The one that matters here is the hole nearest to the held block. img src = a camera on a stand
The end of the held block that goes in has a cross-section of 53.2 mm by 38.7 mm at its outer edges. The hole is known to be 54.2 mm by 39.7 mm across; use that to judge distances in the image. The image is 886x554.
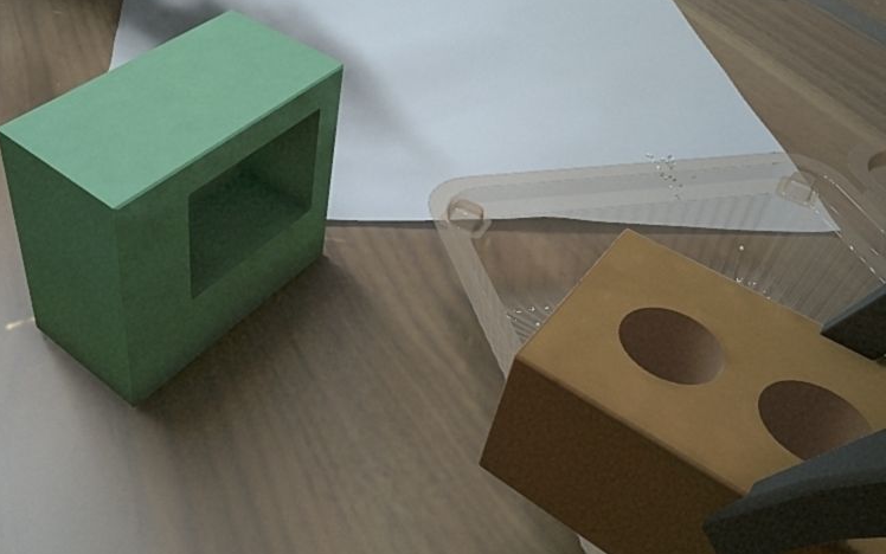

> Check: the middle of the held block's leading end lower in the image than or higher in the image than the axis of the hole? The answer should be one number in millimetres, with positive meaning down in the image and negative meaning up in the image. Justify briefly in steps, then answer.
Leading end at [552, 344], hole at [256, 203]
Gap along the axis ≈ 91.1 mm
Pushed straight in, it lands at [256, 170]
Its miss has a component of 28.5 px up in the image
Scale that way ≈ 3.54 px/mm
Offset = 28.5 / 3.54 = 8.1 mm
So: -8.1
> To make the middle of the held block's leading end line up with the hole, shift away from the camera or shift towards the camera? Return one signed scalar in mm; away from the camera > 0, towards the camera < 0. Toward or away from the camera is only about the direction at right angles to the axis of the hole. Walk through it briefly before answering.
Leading end at [552, 344], hole at [256, 203]
Gap along the axis ≈ 91.1 mm
Pushed straight in, it lands at [256, 170]
Its miss has a component of 16.9 px towards the camera
Scale that way ≈ 1.75 px/mm
Offset = 16.9 / 1.75 = 9.7 mm
So: 9.7
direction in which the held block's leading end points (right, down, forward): [-0.75, -0.45, 0.48]
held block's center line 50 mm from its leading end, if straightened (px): [774, 474]
